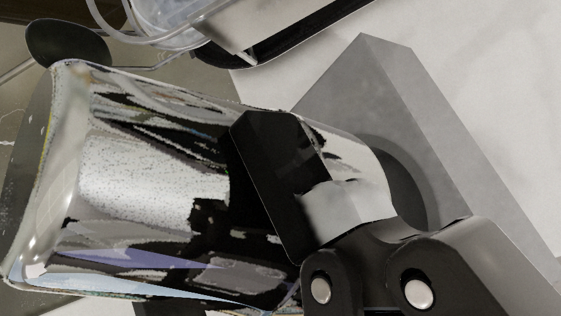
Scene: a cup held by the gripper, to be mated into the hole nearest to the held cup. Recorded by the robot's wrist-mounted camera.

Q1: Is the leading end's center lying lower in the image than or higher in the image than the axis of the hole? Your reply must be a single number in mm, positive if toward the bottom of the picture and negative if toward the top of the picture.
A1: -2
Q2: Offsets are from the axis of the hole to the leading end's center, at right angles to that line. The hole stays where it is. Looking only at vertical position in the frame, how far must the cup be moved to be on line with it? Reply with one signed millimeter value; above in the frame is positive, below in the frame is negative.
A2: -2 mm
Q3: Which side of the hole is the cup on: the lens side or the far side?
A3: the lens side
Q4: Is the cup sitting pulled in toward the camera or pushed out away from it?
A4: Pulled in toward the camera, 21 mm.
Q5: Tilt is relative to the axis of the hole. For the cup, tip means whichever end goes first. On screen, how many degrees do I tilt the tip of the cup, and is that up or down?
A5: 9°, up
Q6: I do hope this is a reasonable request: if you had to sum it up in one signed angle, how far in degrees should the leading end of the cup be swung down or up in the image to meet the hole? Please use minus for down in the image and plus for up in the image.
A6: +9°
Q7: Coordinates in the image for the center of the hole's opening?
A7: (357,222)
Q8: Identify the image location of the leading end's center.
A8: (312,220)
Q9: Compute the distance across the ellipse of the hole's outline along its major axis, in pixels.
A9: 162 px
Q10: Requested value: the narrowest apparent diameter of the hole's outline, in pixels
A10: 123 px
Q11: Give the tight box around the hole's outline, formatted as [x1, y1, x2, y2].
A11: [303, 145, 428, 306]
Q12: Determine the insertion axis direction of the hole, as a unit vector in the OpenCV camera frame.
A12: [0.83, 0.08, 0.55]
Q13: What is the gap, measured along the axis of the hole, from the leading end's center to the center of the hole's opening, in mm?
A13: 47 mm
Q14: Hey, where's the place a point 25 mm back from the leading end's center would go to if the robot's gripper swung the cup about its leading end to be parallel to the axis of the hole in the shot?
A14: (256,221)
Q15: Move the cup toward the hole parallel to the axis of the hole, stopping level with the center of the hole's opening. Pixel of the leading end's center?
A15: (395,217)
